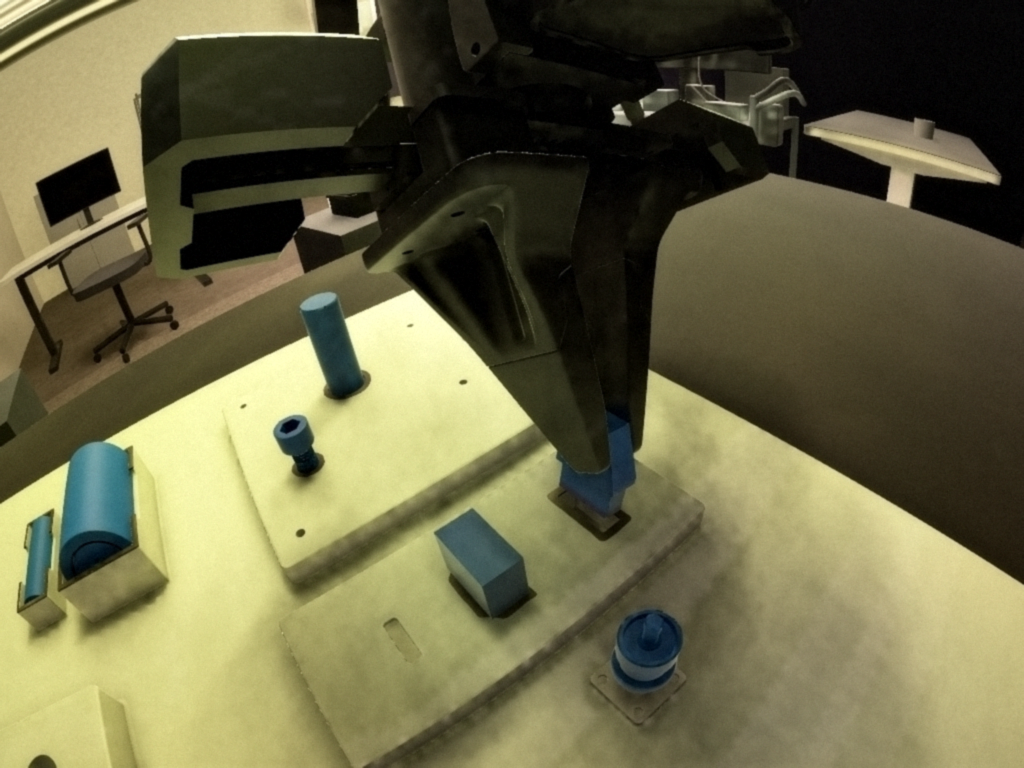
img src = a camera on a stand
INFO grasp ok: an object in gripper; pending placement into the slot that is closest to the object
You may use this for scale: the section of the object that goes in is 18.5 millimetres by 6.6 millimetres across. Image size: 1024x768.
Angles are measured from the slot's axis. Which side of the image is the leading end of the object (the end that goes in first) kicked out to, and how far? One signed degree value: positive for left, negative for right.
9°
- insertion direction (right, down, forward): [0.11, 0.80, 0.58]
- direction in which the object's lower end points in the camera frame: [-0.07, 0.88, 0.46]

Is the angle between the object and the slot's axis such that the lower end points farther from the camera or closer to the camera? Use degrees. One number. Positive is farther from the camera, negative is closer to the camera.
-9

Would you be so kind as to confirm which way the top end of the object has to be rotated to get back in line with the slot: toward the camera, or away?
Toward
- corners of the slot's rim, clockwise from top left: [556, 496], [575, 483], [621, 518], [602, 533]
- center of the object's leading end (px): [589, 497]
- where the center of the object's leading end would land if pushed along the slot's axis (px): [589, 505]
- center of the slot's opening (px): [588, 507]
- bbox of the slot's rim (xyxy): [556, 483, 621, 533]
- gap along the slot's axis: 3.8 mm
